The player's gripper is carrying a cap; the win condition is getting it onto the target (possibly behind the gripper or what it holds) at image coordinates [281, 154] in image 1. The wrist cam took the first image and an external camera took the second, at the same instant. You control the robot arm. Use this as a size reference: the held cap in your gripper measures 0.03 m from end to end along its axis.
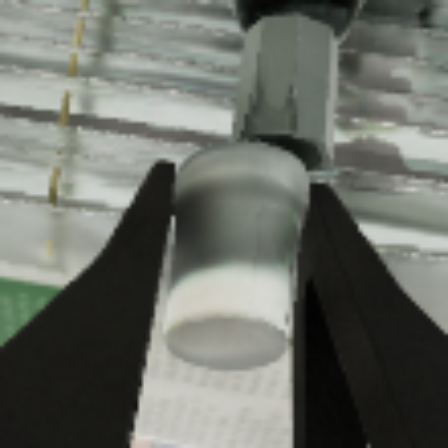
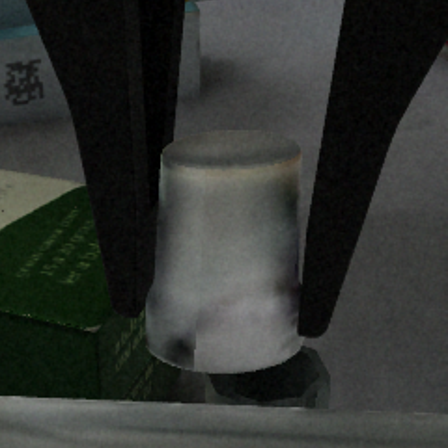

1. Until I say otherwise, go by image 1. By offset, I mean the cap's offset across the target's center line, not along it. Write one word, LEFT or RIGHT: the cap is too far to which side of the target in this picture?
LEFT
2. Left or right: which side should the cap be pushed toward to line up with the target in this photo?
right
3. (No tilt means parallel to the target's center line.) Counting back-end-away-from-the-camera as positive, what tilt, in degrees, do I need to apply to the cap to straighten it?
10.3 degrees
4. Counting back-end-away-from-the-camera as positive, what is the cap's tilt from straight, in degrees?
-10.3 degrees
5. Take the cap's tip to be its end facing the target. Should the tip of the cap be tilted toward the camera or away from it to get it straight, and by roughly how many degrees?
Toward the camera, 10.3°
